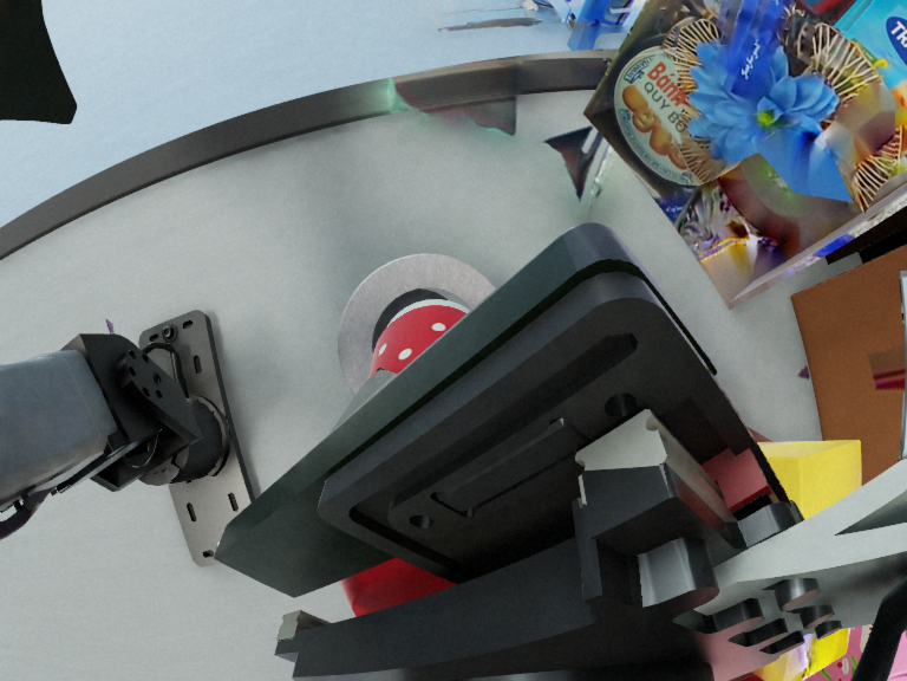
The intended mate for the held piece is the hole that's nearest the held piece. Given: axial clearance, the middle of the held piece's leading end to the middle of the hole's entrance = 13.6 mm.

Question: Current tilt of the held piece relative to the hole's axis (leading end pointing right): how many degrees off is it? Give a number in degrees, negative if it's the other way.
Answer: 9
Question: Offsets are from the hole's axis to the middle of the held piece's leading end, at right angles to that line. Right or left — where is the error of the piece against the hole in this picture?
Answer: Right
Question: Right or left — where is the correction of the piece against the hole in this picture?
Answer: Left
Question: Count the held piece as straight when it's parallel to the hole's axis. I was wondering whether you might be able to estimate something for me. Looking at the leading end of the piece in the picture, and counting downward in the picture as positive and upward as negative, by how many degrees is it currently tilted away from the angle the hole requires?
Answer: -25°
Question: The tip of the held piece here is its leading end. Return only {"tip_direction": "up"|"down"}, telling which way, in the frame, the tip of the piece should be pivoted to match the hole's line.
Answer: {"tip_direction": "down"}
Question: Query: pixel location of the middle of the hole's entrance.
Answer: [428, 344]
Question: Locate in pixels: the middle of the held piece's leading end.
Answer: [435, 347]
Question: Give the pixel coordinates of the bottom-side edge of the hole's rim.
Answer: [429, 400]
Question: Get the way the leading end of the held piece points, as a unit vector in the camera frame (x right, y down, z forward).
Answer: [-0.04, -0.51, 0.86]
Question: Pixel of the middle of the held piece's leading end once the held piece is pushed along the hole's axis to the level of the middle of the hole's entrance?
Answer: [430, 344]
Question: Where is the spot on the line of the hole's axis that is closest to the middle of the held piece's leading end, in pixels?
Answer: [433, 347]
